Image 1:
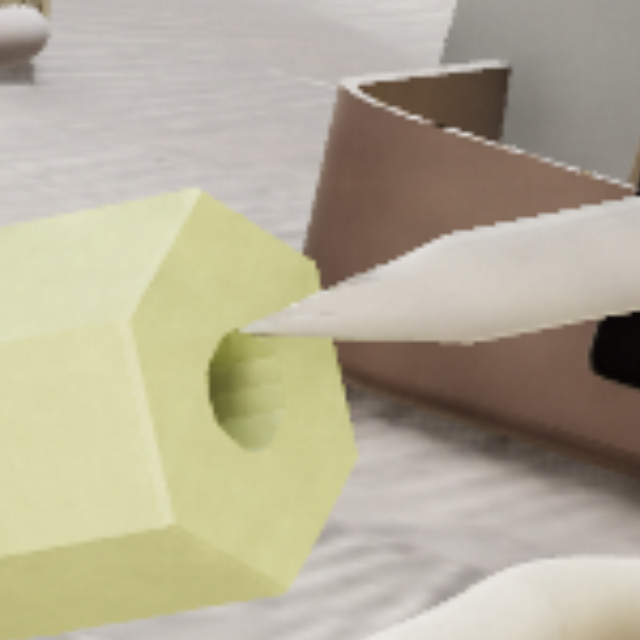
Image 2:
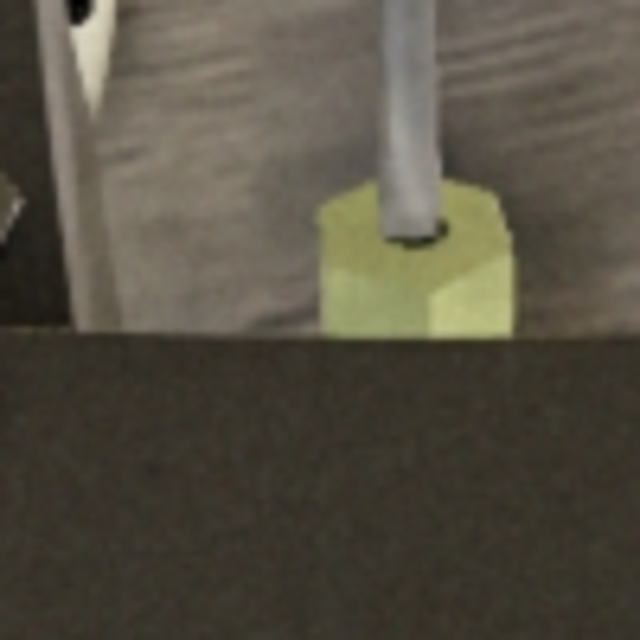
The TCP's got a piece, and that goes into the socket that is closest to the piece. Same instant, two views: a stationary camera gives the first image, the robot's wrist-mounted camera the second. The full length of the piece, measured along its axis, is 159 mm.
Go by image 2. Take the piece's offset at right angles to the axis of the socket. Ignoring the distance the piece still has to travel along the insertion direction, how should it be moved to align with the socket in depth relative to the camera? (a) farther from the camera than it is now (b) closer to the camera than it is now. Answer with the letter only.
a

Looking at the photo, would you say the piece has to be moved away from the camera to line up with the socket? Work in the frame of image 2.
Yes

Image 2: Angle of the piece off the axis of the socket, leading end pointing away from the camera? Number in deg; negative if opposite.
0
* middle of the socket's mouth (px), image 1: (246, 389)
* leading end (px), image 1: (266, 326)
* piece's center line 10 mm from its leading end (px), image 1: (426, 294)
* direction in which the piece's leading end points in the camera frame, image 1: [-0.88, 0.20, 0.43]
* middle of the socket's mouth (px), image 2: (414, 229)
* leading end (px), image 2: (409, 236)
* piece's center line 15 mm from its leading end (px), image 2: (407, 114)
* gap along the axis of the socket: 1.5 mm
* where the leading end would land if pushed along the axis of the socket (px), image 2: (409, 247)
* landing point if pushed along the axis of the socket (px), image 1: (243, 331)

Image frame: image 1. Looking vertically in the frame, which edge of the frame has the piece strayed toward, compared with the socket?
The top edge

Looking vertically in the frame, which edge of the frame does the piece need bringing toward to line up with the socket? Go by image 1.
The bottom edge
